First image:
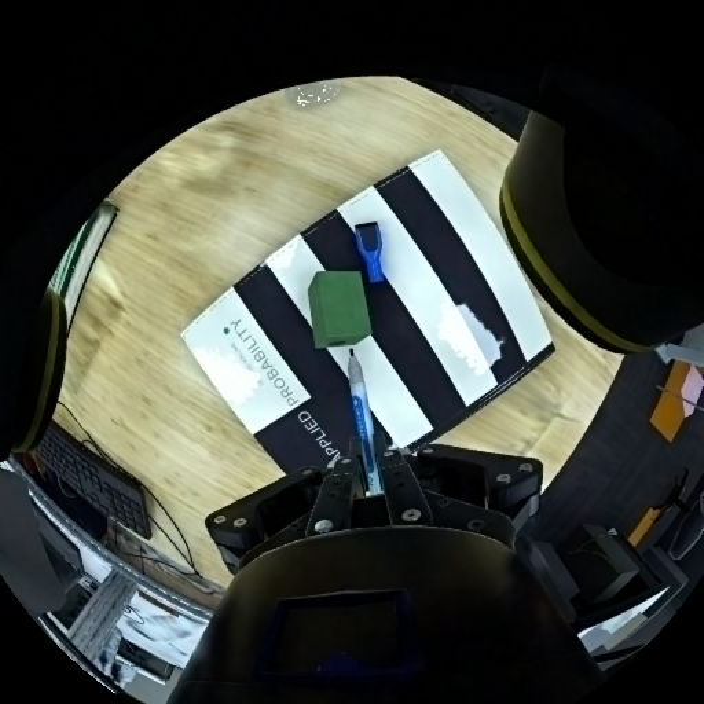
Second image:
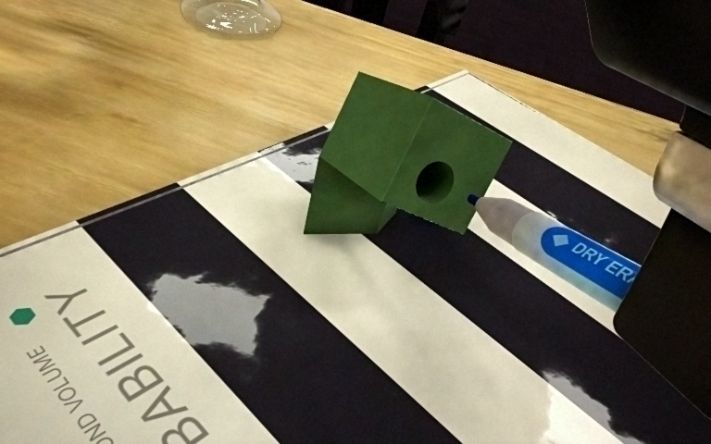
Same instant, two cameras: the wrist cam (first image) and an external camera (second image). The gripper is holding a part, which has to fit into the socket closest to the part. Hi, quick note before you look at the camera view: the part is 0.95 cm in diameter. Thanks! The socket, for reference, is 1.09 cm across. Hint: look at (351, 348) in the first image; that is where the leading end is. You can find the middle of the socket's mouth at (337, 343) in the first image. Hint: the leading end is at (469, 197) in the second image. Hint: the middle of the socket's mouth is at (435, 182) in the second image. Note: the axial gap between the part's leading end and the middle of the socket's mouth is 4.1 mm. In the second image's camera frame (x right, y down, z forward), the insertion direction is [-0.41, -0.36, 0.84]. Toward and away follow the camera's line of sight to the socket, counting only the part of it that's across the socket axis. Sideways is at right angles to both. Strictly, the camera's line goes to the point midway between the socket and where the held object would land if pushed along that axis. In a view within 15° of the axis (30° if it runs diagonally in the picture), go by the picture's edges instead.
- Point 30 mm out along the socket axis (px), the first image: (345, 391)
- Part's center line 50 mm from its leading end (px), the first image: (365, 427)
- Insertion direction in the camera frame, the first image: [-0.17, -0.97, 0.17]
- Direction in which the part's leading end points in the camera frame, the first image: [-0.18, -0.97, 0.16]
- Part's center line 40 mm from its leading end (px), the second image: (592, 268)
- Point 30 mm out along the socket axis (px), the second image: (513, 227)
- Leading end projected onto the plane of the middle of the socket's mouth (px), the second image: (460, 192)
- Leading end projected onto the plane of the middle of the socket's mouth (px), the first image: (349, 342)

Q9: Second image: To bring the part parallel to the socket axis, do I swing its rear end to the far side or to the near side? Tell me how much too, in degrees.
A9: Near side, 1 deg

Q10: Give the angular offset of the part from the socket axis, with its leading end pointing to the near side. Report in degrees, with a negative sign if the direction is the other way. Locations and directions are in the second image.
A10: 1

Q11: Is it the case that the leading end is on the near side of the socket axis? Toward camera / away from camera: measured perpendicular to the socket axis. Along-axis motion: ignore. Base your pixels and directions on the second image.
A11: No

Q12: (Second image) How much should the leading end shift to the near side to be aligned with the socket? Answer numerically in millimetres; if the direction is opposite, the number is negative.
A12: 8
